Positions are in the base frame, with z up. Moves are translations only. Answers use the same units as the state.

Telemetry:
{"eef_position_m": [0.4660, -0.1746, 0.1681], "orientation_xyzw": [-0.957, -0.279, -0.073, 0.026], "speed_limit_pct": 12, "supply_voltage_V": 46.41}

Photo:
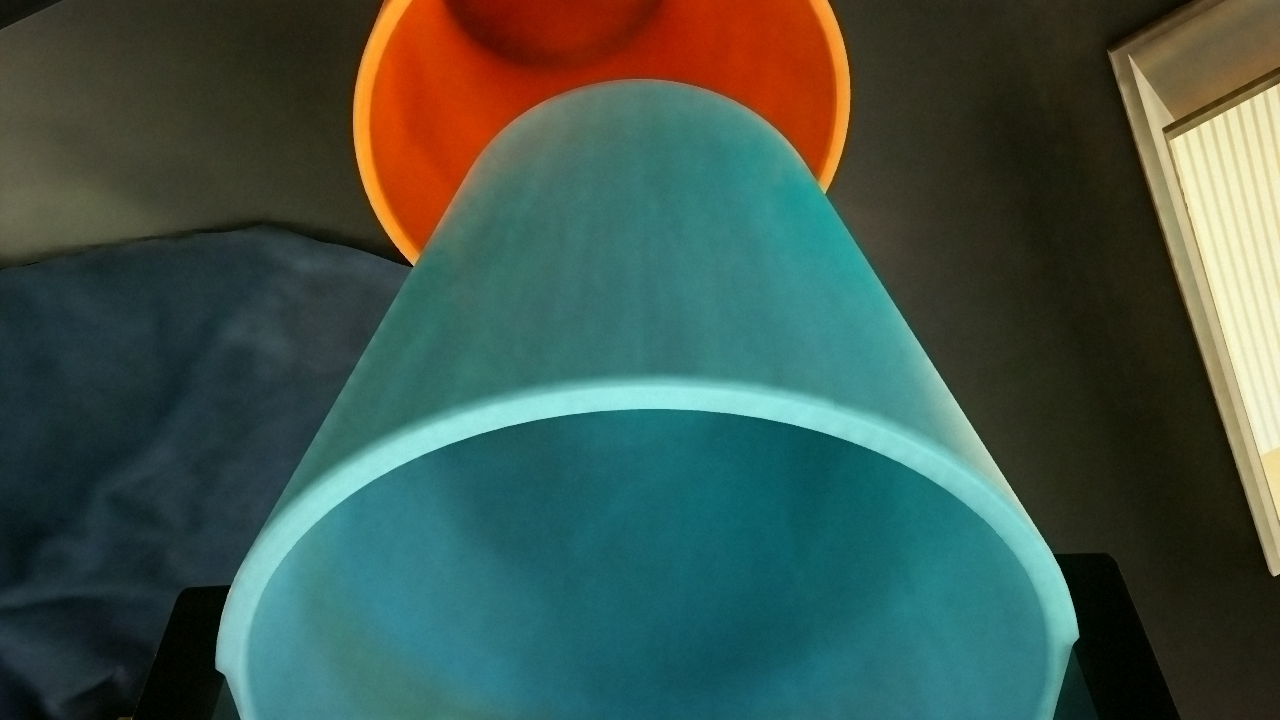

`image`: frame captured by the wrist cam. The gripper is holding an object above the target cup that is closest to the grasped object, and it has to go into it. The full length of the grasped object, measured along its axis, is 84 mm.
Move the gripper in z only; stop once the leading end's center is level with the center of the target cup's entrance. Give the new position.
[0.4660, -0.1746, 0.1475]
